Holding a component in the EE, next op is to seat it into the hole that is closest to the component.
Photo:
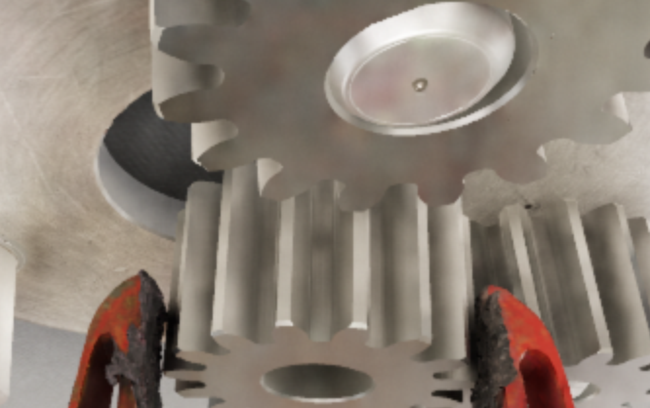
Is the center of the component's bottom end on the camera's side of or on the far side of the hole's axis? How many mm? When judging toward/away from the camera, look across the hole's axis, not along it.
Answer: far side, 9.6 mm

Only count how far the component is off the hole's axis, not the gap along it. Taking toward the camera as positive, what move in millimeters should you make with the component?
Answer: 9.6 mm

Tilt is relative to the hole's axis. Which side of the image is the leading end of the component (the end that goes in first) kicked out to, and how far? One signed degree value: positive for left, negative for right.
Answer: -6°

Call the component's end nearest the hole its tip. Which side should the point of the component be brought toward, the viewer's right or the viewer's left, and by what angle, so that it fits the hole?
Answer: The viewer's left, 6°

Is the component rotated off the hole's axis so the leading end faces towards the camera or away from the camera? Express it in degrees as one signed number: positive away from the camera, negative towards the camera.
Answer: 2

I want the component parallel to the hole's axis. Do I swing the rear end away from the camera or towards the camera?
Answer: away

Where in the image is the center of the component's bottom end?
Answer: (320, 223)

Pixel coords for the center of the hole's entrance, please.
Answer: (279, 170)

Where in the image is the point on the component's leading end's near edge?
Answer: (316, 141)

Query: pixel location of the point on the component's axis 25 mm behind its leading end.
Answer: (317, 383)

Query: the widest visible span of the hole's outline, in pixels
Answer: 365 px

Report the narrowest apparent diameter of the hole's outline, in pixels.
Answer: 194 px

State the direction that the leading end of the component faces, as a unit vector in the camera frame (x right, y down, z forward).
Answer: [0.06, -0.90, 0.43]

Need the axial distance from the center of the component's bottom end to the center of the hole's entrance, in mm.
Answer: 4.0 mm

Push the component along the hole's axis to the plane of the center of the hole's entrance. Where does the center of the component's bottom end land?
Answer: (318, 200)

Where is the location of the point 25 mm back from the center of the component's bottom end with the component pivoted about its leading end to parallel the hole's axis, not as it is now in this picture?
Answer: (337, 384)
